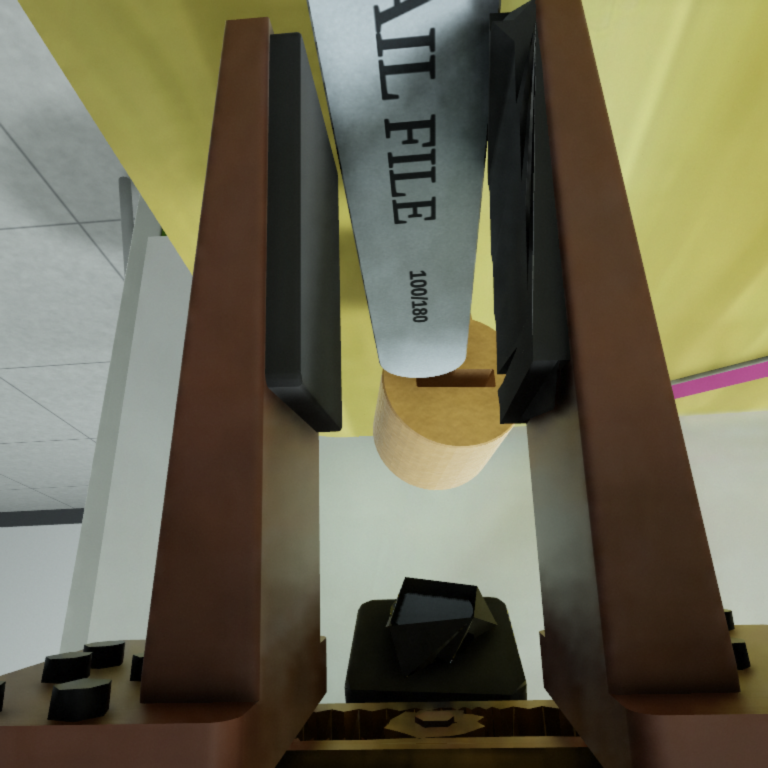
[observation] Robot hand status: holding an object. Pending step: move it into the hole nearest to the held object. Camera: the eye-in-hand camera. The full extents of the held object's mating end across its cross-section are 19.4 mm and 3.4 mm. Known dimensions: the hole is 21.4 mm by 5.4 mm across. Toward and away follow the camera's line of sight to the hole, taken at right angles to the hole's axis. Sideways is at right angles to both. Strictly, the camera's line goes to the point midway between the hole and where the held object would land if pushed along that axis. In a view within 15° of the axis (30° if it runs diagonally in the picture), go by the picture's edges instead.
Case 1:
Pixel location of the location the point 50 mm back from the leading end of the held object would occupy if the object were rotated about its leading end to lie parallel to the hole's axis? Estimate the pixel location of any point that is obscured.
(464, 237)

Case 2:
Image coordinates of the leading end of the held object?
(423, 371)

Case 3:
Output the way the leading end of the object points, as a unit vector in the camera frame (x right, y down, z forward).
[0.08, 0.39, 0.92]

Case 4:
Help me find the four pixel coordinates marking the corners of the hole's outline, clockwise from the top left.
(415, 368), (493, 369), (495, 387), (416, 387)

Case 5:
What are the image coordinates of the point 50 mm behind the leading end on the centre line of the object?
(416, 246)

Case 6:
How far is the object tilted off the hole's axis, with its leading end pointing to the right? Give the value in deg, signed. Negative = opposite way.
7.8

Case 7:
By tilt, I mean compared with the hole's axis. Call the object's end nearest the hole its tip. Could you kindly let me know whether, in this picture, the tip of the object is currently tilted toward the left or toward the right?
The tip is tilted toward the right.

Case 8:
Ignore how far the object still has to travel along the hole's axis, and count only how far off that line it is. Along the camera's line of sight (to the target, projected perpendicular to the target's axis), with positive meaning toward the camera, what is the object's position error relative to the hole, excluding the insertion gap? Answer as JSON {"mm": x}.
{"mm": 10.5}

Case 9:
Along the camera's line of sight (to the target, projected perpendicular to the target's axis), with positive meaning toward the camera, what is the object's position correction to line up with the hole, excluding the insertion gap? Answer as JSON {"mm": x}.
{"mm": -10.5}

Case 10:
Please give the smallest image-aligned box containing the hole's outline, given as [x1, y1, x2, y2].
[415, 368, 495, 387]

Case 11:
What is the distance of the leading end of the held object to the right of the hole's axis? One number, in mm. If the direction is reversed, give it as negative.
-8.2

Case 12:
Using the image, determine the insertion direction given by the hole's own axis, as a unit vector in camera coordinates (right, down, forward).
[-0.08, 0.43, 0.90]

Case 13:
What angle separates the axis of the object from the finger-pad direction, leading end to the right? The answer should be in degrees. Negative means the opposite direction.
0.0

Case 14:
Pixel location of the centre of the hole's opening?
(455, 377)

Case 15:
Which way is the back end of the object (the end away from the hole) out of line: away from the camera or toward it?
Toward it
